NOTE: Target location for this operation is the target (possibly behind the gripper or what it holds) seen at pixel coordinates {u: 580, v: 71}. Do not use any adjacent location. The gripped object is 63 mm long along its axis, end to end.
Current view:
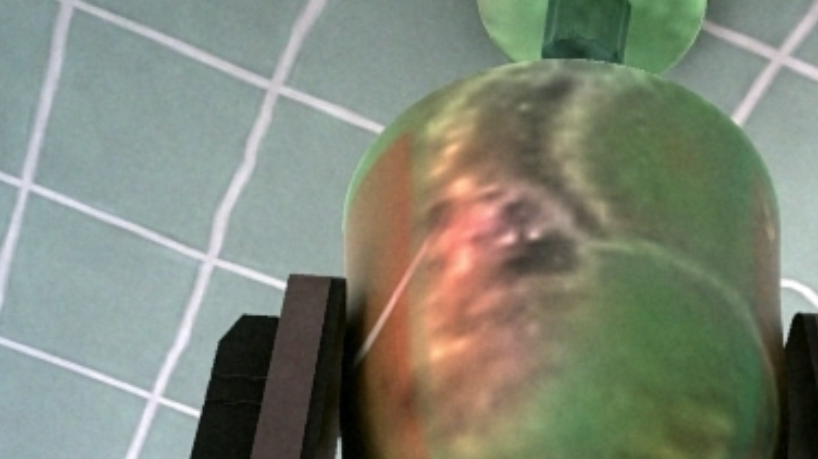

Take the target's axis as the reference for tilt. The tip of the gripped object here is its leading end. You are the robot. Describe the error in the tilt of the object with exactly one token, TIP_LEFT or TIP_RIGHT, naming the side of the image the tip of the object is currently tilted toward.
TIP_LEFT

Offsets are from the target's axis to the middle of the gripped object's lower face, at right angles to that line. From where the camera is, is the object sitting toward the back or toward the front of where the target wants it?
back
